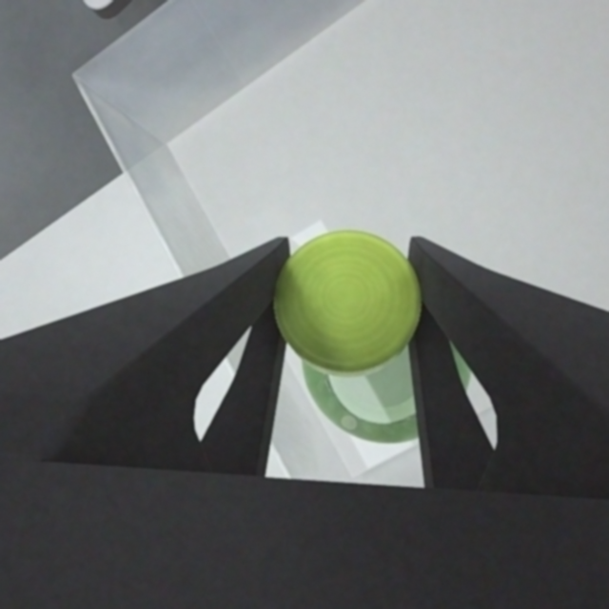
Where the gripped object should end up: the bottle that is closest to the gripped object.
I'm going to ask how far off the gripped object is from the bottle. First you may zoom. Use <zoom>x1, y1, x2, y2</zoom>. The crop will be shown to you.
<zoom>220, 130, 550, 460</zoom>
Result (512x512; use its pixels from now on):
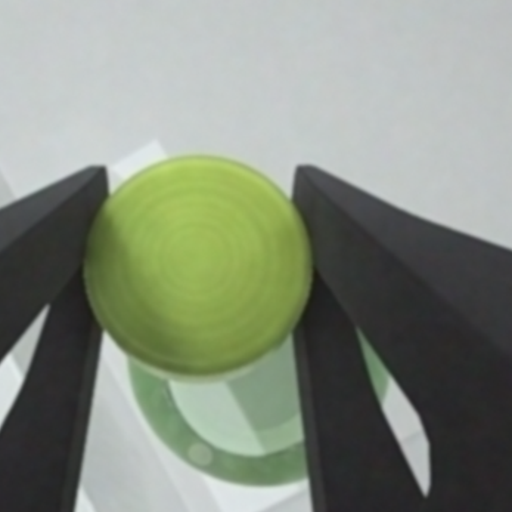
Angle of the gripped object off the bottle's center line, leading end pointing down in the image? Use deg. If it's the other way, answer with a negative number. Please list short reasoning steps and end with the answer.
Leading end at (197, 278)
10 mm back along its center line: (195, 261)
If it were straight, that would be at (188, 276)
The difference has a component of 15.1 px up in the image
At about 7.7 px/mm, that's 15.1 / 7.7 = 2.0 mm
Its rear end leans asin(2.0 / 10) = 12° that way, so its leading end points down in the image
=> 12
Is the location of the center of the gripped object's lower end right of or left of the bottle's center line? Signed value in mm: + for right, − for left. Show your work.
Leading end at (197, 278), bottle at (248, 378)
Gap along the axis ≈ 16.6 mm
Pushed straight on, it lands at (207, 281)
Its miss has a component of 39.8 px left
Scale that way ≈ 5.97 px/mm
Offset = 39.8 / 5.97 = 6.7 mm
=> -6.7
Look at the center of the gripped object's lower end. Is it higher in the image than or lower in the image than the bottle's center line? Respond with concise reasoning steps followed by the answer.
Leading end at (197, 278), bottle at (248, 378)
Gap along the axis ≈ 16.6 mm
Pushed straight on, it lands at (207, 281)
Its miss has a component of 96.4 px up in the image
Scale that way ≈ 5.94 px/mm
Offset = 96.4 / 5.94 = 16.2 mm
=> higher
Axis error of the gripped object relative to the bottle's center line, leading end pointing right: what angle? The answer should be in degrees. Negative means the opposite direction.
-5
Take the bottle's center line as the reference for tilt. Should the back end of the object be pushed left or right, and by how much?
Left, 5°
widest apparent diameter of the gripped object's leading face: 209 px
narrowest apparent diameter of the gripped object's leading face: 203 px
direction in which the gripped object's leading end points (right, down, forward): [0.12, 0.23, 0.96]
